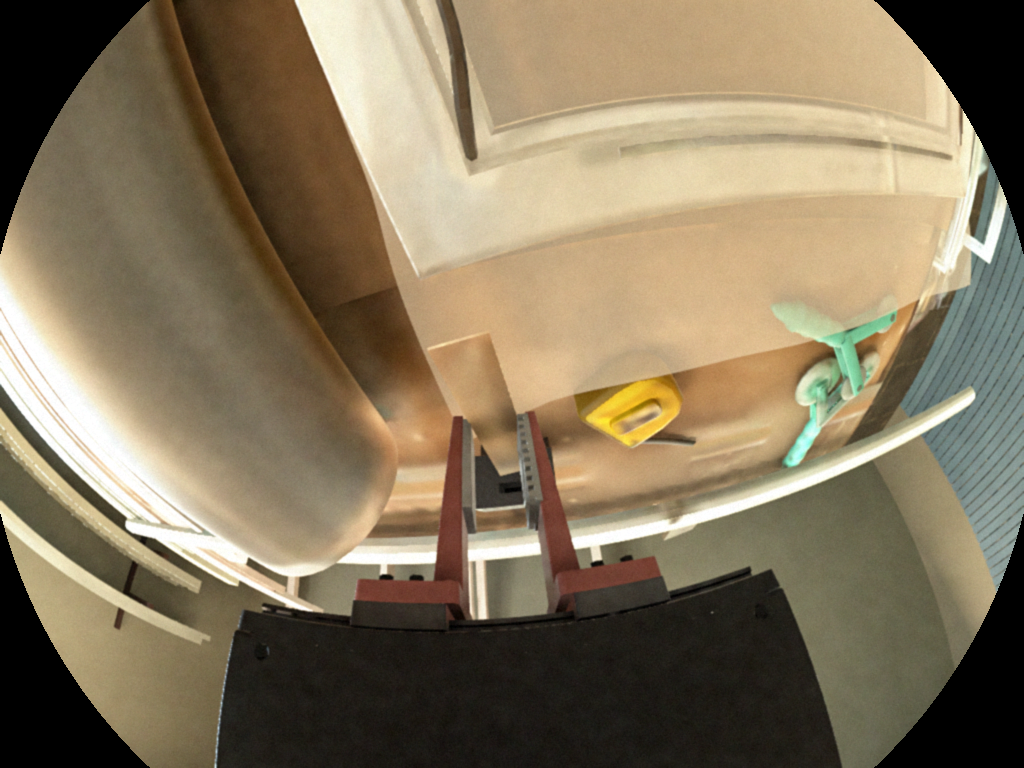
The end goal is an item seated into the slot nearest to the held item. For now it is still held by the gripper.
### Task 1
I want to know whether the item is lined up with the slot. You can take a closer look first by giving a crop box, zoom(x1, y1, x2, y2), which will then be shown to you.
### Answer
zoom(470, 400, 590, 520)
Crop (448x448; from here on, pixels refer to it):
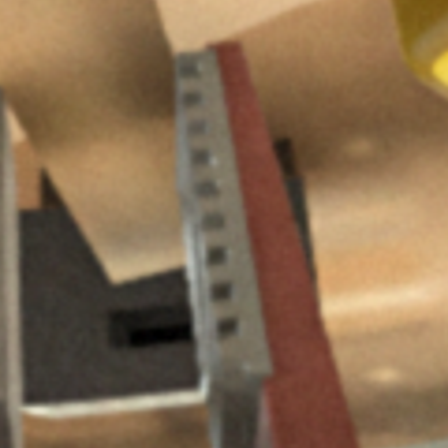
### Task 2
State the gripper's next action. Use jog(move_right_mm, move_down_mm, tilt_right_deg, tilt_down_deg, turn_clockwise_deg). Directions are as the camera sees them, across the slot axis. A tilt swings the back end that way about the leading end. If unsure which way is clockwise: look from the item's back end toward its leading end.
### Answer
jog(-1.6, 5.2, 4, 12, 7)
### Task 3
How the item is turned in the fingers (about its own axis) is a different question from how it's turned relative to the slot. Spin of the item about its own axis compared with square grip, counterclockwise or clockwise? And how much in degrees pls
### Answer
counterclockwise, 6.7°
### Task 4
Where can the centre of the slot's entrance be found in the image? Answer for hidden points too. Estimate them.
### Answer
(180, 322)
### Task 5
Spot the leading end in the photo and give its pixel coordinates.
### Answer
(175, 264)
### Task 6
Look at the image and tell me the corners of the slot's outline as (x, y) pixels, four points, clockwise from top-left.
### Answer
(106, 311), (250, 294), (255, 332), (110, 349)
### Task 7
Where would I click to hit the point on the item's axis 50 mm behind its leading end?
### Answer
(101, 104)
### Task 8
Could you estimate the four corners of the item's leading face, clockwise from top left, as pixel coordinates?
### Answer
(112, 276), (237, 244), (239, 250), (113, 282)
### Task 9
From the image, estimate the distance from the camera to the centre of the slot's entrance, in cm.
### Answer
21.9 cm
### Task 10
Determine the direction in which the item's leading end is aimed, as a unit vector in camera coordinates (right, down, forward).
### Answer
[0.17, 0.55, 0.82]
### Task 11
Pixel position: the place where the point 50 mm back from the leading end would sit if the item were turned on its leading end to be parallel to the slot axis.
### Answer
(136, 193)
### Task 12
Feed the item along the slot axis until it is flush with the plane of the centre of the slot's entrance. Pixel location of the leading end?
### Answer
(190, 290)
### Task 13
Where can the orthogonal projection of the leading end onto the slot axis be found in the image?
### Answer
(164, 301)
